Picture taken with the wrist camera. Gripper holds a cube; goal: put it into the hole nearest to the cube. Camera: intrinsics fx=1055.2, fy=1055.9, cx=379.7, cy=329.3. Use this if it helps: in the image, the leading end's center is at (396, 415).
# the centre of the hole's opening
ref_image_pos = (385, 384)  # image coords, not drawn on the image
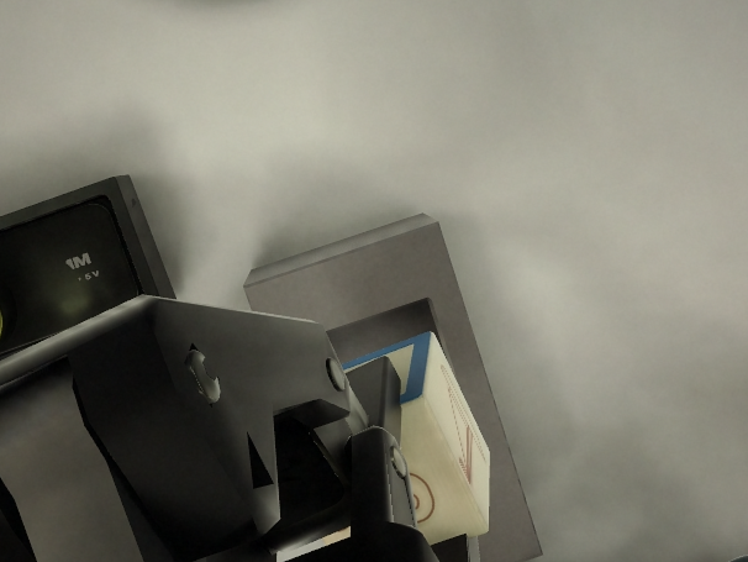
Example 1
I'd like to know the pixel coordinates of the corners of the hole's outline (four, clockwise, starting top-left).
(296, 340), (430, 296), (472, 427), (341, 470)
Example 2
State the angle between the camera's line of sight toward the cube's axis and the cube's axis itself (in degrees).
28
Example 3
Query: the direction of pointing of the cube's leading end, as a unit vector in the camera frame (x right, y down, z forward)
[0.10, -0.39, 0.92]
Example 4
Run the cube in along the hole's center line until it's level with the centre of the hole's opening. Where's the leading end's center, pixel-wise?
(386, 386)
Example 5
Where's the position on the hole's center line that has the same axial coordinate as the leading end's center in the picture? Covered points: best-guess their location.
(394, 413)
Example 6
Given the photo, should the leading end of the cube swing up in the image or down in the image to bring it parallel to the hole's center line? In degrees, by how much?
13° down
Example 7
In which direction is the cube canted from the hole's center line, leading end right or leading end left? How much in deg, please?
9° right
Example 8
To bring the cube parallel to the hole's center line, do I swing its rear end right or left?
Right
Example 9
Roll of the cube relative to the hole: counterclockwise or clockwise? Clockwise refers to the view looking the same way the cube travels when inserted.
Counterclockwise
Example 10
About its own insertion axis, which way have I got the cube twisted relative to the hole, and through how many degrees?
Counterclockwise, through 6 degrees.
